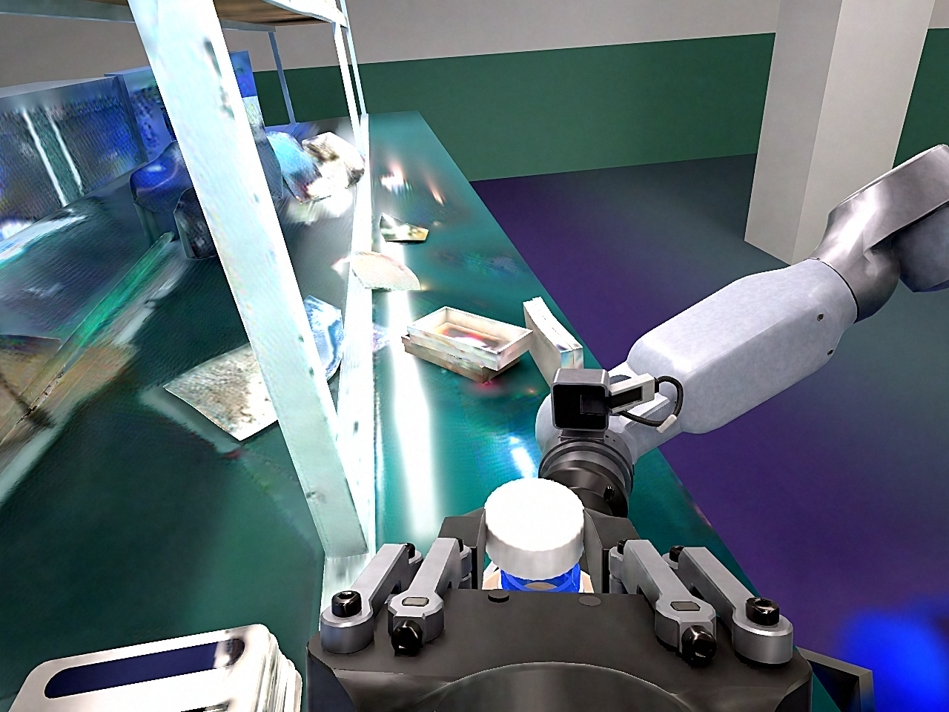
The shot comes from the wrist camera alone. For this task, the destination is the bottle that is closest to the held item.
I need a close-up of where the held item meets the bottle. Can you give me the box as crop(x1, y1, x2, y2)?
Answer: crop(430, 482, 660, 712)
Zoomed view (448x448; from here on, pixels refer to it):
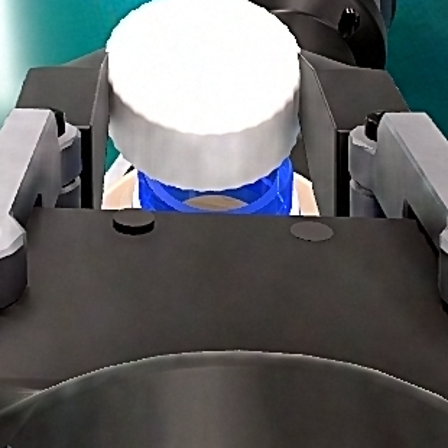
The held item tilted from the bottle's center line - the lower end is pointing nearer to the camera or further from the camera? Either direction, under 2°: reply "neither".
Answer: neither
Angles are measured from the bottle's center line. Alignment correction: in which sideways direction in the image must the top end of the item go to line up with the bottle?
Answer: Left
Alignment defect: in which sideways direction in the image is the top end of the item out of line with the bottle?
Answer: Right
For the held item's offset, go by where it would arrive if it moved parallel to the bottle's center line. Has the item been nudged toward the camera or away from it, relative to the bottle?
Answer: Toward it
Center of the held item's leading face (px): [201, 114]
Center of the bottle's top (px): [214, 159]
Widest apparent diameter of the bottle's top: 148 px
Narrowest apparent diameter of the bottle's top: 114 px
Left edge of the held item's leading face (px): [105, 111]
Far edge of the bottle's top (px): [213, 104]
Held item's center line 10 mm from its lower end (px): [202, 75]
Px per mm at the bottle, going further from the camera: 3.8
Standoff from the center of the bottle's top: 21.2 mm
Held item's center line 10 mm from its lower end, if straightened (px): [201, 74]
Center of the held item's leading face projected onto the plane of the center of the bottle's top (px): [203, 192]
